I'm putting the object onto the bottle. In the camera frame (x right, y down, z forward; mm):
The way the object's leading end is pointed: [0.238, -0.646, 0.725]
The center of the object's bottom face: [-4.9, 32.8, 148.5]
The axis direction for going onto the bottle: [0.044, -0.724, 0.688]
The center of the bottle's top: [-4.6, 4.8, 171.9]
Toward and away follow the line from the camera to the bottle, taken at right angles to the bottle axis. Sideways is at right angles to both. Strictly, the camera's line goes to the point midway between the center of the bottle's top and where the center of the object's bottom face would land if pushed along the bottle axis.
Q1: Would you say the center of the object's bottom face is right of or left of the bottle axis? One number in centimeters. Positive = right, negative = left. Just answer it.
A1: 0.15
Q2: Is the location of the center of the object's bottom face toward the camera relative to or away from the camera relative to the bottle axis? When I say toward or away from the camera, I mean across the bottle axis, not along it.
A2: Away
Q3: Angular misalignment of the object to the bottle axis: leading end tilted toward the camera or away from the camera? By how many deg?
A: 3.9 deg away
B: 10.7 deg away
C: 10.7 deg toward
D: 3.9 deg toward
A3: A
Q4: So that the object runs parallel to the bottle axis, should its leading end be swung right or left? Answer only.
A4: Left
